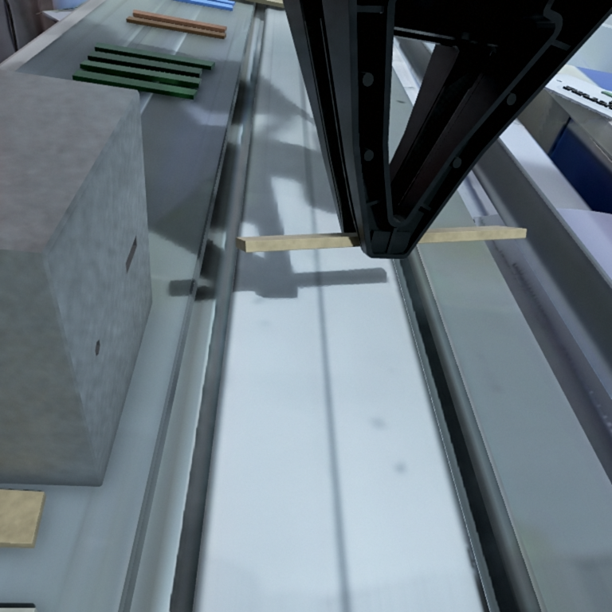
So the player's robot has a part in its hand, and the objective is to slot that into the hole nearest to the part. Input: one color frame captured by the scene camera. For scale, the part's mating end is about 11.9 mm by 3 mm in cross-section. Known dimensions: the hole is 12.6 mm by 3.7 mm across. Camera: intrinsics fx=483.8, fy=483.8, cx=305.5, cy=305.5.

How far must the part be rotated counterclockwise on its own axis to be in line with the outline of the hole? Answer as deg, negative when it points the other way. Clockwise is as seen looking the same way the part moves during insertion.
+30
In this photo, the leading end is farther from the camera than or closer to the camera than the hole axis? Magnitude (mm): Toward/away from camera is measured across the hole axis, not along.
3.1 mm closer
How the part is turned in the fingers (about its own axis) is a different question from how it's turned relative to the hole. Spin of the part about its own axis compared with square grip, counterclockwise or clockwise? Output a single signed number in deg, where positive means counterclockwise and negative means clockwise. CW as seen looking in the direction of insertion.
-14
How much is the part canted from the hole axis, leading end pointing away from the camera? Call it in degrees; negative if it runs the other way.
-10
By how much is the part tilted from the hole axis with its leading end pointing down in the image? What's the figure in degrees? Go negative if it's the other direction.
+9
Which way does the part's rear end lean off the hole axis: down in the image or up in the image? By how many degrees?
9° up
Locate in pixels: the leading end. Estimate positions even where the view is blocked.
(239,244)
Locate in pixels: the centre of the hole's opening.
(131,254)
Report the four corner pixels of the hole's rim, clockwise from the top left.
(135,235), (136,246), (127,273), (125,262)
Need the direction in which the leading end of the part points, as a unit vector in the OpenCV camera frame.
[-0.95, 0.09, -0.29]
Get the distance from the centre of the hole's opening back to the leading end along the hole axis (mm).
29.0
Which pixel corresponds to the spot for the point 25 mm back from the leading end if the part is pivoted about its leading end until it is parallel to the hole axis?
(327,254)
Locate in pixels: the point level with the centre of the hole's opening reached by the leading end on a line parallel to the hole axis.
(130,233)
